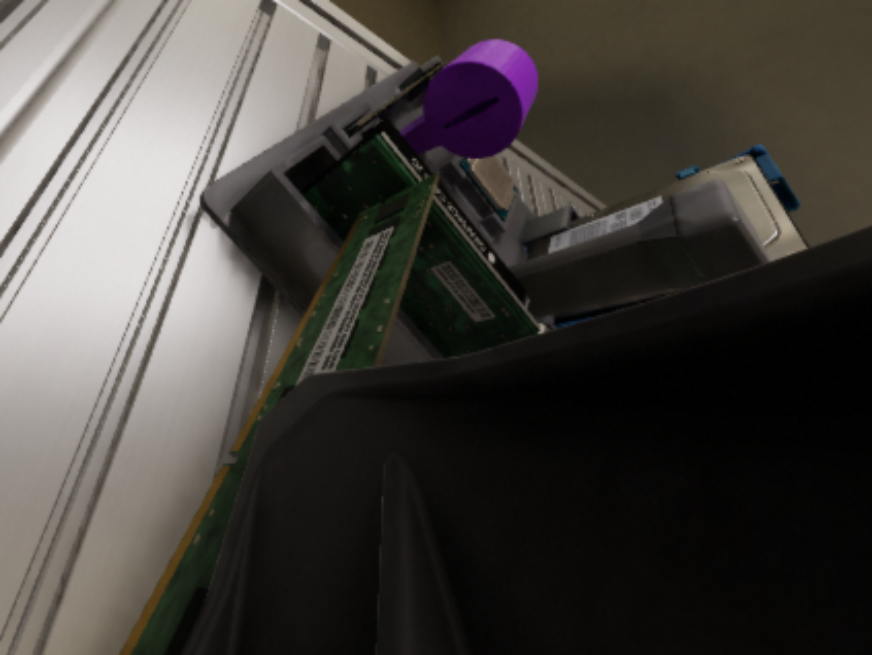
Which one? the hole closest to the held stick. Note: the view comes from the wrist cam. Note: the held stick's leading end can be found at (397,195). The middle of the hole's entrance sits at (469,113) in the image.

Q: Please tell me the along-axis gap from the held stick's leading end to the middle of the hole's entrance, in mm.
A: 89.5 mm

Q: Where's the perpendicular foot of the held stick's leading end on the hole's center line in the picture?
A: (390,212)

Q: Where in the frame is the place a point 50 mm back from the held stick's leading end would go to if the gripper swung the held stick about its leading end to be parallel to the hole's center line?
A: (294,319)

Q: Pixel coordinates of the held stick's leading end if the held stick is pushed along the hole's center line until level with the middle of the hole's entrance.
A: (476,100)

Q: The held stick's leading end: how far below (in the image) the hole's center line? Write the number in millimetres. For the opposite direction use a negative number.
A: -7.1

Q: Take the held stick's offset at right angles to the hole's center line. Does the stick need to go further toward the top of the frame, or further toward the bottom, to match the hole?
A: Further toward the bottom

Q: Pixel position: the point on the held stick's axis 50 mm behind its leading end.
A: (335,335)
